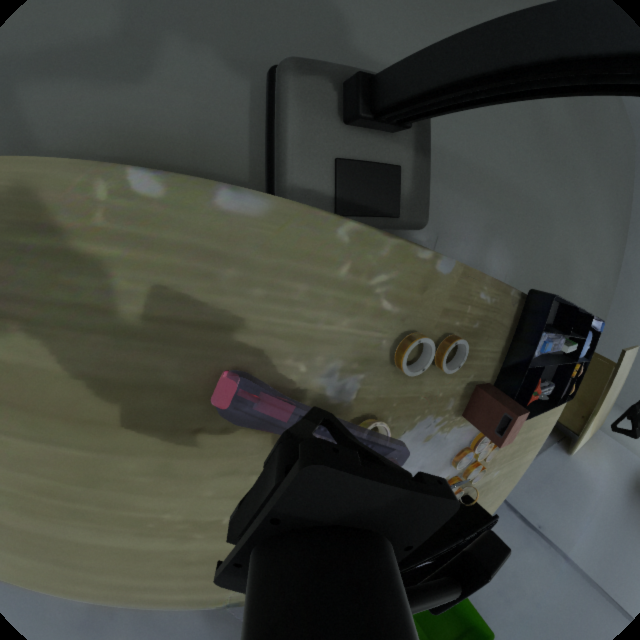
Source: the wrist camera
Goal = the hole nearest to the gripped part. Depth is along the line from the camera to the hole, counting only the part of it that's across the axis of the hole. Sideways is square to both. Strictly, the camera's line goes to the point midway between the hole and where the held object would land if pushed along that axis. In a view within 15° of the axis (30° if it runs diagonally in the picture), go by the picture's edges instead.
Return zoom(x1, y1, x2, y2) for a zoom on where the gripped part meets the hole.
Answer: zoom(260, 230, 590, 560)
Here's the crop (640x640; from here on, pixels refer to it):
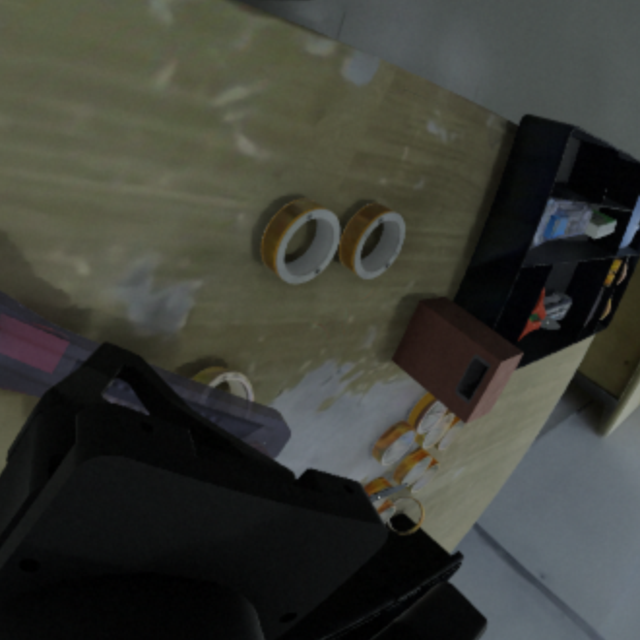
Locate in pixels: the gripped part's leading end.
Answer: (279, 441)
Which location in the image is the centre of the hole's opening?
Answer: (472, 378)
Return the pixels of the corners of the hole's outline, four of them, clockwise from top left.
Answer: (474, 356), (488, 367), (469, 400), (456, 389)
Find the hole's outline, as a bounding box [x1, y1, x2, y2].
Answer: [456, 356, 488, 400]
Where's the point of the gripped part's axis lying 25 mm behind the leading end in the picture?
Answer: (227, 425)
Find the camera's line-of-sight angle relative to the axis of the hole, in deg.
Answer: 32
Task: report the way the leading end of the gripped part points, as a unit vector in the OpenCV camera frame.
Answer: [0.88, 0.43, 0.20]
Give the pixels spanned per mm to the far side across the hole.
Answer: 1.5
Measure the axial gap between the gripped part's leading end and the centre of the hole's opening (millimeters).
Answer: 148.4
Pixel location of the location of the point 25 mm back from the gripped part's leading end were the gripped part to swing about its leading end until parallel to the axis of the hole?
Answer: (227, 453)
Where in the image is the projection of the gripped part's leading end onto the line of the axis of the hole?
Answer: (278, 441)
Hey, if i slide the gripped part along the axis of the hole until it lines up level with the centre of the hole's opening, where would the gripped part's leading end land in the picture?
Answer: (472, 378)
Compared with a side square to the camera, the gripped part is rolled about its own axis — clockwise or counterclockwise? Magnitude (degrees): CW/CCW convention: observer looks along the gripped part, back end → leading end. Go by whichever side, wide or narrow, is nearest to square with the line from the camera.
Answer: 30° clockwise
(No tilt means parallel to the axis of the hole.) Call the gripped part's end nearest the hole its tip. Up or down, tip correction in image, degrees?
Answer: Up 25°
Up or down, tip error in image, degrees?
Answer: Down 25°
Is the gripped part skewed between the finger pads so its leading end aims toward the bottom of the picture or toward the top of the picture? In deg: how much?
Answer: 0°
